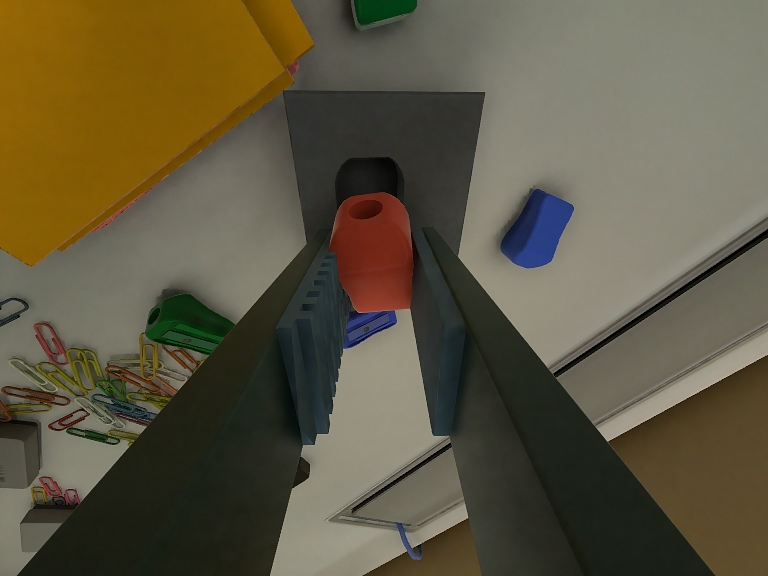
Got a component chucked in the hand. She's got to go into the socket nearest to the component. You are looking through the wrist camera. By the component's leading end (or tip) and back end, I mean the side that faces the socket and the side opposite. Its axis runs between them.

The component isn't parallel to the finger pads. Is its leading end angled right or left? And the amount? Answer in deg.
right, 1°

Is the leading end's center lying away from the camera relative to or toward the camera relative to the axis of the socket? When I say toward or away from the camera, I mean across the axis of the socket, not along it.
away

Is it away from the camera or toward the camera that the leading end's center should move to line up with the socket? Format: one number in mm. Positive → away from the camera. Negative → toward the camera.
-2.9

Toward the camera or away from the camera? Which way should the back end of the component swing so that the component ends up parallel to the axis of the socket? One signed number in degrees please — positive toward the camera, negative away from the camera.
11

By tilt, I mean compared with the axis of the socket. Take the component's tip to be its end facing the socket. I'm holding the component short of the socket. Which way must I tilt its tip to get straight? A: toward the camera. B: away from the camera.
B

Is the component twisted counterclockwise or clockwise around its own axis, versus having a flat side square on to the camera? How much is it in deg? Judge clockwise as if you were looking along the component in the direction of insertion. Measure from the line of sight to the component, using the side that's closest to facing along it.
counterclockwise, 11°

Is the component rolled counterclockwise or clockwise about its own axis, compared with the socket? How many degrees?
counterclockwise, 10°

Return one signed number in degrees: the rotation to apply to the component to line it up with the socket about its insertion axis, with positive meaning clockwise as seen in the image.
10

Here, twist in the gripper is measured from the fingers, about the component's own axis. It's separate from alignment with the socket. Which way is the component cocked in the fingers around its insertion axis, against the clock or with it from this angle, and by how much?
Against the clock, 8°

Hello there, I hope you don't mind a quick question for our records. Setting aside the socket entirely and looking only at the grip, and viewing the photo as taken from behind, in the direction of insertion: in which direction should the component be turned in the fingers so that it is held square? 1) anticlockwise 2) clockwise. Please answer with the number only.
2

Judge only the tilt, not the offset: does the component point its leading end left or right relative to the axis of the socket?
right

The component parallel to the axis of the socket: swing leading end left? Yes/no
yes
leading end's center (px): x=378, y=248
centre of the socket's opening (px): x=370, y=218
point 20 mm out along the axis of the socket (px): x=379, y=243

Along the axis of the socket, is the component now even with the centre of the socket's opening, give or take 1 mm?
no
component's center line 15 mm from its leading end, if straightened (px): x=386, y=274
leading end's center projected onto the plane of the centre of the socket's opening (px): x=371, y=226
